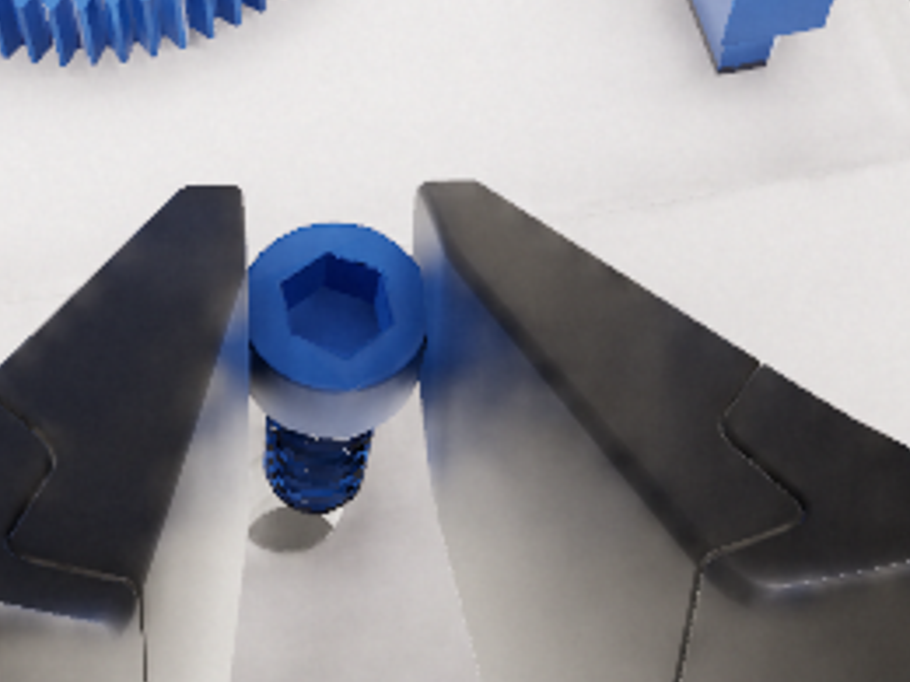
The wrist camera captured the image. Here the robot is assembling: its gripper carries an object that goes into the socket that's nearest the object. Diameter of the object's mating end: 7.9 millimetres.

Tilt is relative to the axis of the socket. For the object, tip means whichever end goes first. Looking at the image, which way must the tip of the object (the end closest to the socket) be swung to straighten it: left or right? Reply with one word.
right

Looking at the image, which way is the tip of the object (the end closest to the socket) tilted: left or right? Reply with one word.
left

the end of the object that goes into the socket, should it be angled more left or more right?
right

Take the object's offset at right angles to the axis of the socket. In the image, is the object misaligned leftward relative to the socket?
No

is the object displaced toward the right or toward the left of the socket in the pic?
toward the right
